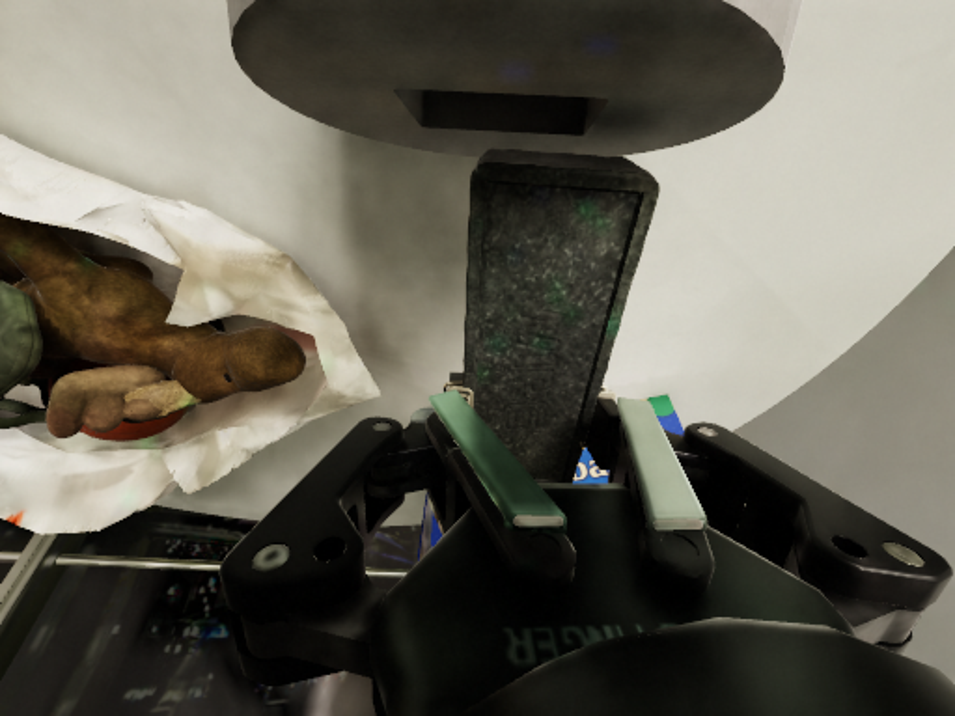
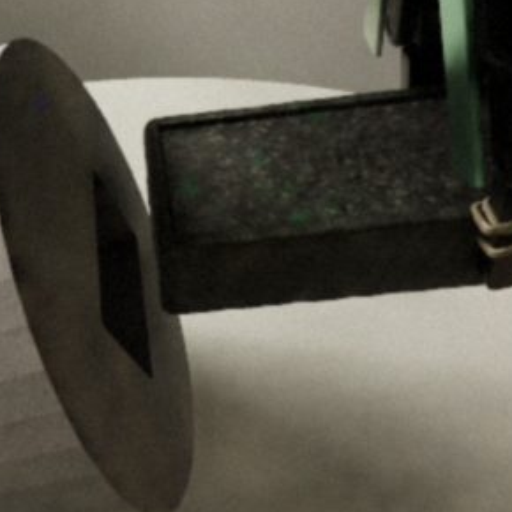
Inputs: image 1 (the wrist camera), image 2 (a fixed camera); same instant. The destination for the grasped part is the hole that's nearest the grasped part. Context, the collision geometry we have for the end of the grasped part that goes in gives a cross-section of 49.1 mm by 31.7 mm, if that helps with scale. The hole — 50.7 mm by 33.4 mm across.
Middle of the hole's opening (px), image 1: [500, 115]
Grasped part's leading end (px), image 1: [561, 158]
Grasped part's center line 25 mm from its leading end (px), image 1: [548, 245]
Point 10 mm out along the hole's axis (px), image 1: [497, 156]
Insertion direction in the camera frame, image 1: [0.06, -0.95, -0.30]
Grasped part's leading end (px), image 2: [150, 217]
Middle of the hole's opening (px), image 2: [122, 272]
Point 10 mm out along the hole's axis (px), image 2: [157, 262]
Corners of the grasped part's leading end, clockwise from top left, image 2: [141, 120], [156, 245], [160, 314], [146, 197]
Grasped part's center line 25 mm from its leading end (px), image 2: [238, 208]
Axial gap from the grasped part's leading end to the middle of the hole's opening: 9.2 mm
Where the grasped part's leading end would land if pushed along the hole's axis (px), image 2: [121, 227]
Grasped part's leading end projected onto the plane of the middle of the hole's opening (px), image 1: [566, 121]
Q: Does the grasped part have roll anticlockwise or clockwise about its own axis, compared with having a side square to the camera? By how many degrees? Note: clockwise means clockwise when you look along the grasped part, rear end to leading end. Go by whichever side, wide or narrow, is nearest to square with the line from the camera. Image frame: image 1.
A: 6 degrees clockwise
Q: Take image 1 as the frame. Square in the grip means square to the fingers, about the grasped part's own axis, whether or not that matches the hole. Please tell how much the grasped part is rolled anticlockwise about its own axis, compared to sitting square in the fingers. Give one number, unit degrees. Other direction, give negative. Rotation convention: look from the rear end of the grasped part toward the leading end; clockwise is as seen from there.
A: 8
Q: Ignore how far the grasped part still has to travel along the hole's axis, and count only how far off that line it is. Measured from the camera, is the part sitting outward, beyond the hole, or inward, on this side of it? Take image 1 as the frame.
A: Outward
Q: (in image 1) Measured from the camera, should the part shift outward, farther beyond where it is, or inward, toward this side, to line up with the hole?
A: Inward
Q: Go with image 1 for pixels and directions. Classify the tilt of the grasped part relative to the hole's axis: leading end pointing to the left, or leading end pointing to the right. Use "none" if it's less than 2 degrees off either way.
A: none
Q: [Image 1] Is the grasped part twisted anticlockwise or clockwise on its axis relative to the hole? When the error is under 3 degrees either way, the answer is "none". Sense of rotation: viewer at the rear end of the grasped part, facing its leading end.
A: none
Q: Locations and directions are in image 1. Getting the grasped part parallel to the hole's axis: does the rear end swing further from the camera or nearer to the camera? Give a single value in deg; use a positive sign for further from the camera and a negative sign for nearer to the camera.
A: -18
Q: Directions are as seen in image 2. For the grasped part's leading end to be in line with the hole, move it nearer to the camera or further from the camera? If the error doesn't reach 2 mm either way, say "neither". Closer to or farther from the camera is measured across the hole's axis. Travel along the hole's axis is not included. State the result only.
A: Nearer
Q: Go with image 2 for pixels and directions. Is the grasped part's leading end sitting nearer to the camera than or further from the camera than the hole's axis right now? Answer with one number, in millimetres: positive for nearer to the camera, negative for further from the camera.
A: -13.4
